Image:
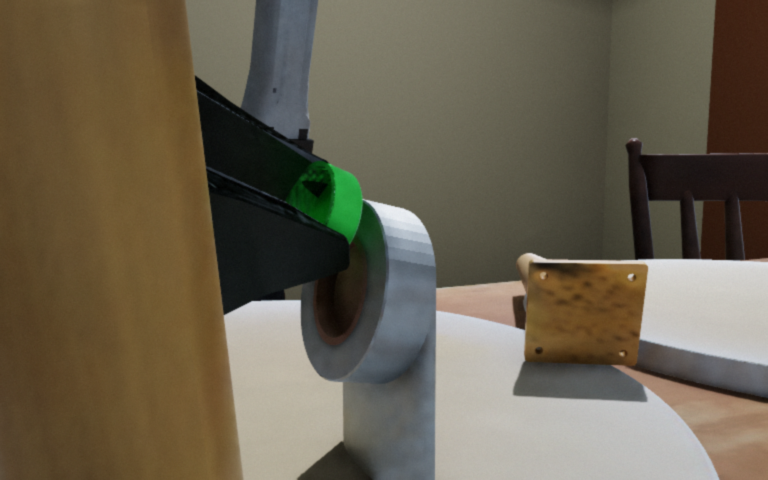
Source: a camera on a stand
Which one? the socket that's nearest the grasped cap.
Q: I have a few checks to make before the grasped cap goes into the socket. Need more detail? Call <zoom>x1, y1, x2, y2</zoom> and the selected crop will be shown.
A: <zoom>190, 70, 570, 450</zoom>
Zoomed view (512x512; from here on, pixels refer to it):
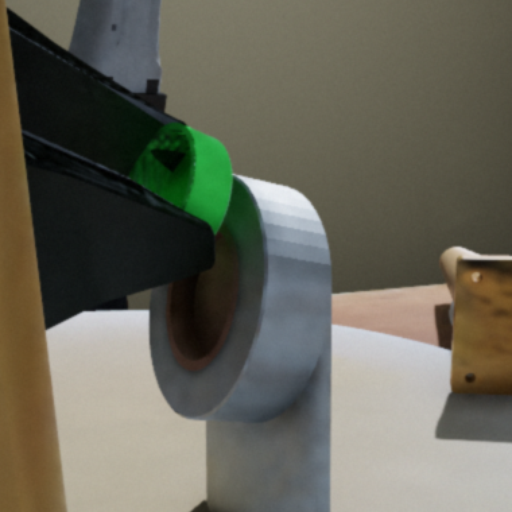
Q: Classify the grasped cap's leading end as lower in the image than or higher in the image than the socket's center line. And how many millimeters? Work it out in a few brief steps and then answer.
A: Leading end at (196, 201), socket at (199, 293)
Gap along the axis ≈ 5.4 mm
Pushed straight in, it lands at (215, 205)
Its miss has a component of 89.0 px toward the top of the picture
Scale that way ≈ 3.97 px/mm
Offset = 89.0 / 3.97 = 22.4 mm
Answer: Higher, 22.4 mm
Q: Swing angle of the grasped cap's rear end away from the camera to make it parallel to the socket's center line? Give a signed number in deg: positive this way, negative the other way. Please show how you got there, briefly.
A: If it were straight, the grasped cap would be seen about 65° from end-on
It's seen about 60° from end-on
Its rear end leans 65 - 60 = 5° nearer to the camera, so its leading end points further from the camera
Answer: 5
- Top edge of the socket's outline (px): (211, 227)
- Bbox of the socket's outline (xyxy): [170, 228, 233, 360]
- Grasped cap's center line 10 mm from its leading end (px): (162, 189)
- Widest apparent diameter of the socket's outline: 134 px
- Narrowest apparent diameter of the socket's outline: 60 px
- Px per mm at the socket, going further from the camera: 1.8
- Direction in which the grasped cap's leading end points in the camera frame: [0.78, 0.27, 0.57]
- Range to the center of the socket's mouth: 20.0 cm
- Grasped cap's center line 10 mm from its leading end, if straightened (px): (159, 194)
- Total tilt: 8 degrees
